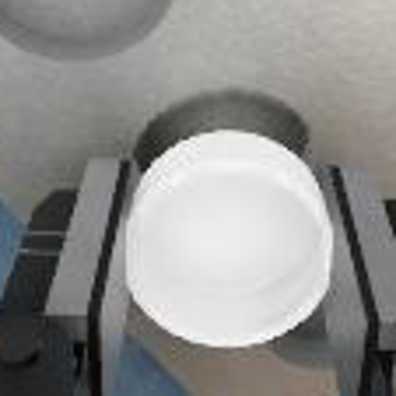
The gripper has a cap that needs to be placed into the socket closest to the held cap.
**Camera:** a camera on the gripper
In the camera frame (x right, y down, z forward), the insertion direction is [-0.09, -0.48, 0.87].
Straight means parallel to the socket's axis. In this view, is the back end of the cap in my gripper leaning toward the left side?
Yes

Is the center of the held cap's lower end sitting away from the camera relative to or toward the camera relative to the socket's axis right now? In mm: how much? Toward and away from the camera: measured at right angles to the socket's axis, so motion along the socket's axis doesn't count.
0.1 mm toward

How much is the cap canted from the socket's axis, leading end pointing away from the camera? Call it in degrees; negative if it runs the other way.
11

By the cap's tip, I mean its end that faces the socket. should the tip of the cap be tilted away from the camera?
no

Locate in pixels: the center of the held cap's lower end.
(228, 212)

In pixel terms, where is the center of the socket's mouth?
(224, 166)

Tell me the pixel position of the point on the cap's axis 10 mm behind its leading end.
(228, 246)

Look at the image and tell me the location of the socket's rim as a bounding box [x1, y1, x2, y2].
[131, 88, 315, 236]

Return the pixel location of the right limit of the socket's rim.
(315, 153)

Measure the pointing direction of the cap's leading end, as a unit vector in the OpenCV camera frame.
[-0.01, -0.30, 0.95]

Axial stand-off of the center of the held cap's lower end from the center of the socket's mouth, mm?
12.2 mm

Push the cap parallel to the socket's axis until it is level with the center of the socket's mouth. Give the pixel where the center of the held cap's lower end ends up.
(221, 166)
